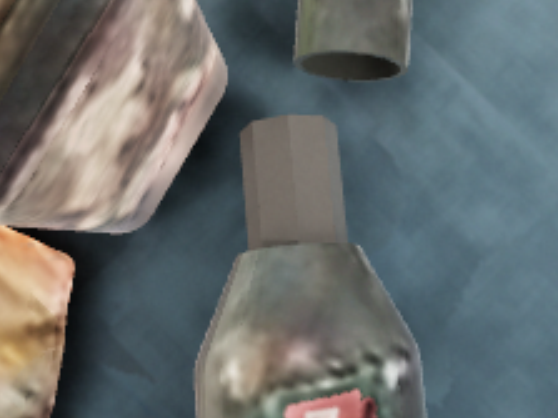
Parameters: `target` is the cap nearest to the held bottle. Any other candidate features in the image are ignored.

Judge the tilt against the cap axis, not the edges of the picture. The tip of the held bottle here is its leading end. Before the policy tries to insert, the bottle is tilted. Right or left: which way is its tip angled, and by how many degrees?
Left, 8.7 degrees
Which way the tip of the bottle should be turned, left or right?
It should be turned to the right.
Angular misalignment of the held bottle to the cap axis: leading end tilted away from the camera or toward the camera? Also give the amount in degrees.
5.2° away
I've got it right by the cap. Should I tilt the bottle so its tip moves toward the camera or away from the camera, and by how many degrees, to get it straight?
Tip toward the camera, 5.2°
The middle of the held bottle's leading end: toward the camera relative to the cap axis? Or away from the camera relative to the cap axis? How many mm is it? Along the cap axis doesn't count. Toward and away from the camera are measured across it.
Hard to tell from this view: somewhere between 10.0 mm toward and 0.0 mm. I'd look again from closer, or from another side.
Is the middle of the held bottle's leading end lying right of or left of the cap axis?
left
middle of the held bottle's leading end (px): [288, 128]
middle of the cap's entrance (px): [350, 67]
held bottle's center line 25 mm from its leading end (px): [296, 234]
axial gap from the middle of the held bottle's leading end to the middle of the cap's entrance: 16.4 mm
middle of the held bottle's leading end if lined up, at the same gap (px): [346, 135]
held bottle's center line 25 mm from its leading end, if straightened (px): [280, 235]
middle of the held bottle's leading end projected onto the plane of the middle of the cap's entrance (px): [293, 59]
